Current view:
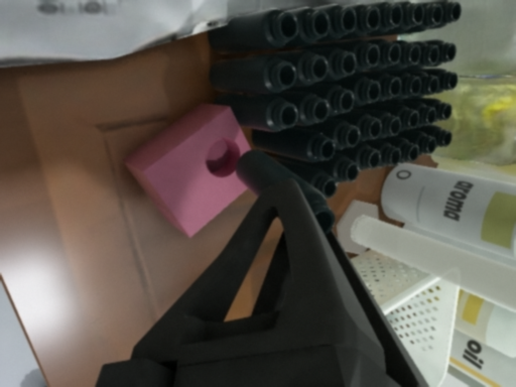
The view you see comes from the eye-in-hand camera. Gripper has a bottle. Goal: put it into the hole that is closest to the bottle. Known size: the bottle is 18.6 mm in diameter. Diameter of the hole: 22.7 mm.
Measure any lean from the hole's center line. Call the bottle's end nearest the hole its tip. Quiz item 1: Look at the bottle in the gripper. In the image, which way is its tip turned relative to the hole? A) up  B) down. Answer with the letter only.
A

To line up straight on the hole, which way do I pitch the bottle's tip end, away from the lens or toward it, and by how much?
Toward the lens, 8.4°
